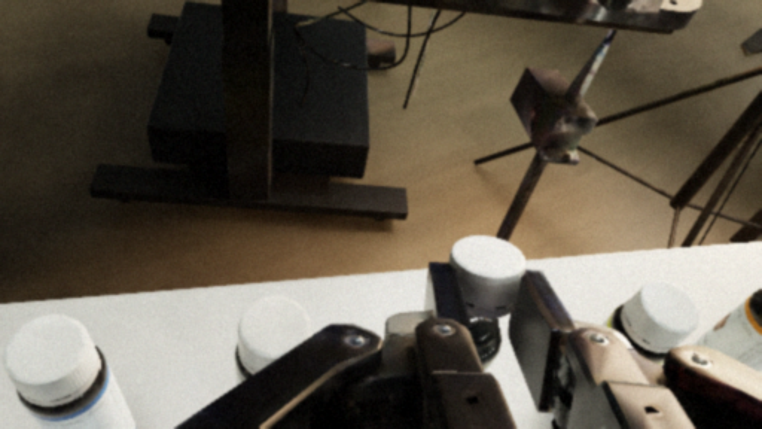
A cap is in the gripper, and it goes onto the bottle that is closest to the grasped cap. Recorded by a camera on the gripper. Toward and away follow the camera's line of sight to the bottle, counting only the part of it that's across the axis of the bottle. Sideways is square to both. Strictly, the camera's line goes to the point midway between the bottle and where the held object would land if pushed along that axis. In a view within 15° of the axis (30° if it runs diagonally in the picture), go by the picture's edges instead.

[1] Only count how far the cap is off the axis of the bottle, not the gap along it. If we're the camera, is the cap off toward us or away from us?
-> toward us
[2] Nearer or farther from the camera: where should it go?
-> farther
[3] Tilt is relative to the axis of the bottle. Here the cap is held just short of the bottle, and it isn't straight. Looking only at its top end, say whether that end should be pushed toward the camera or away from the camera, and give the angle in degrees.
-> Toward the camera, 15.3°
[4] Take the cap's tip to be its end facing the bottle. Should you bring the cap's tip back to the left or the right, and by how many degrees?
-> The left, 13.7°
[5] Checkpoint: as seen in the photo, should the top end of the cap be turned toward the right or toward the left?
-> right
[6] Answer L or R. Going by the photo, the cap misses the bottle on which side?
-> L
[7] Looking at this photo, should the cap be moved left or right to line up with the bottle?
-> It should be moved right.
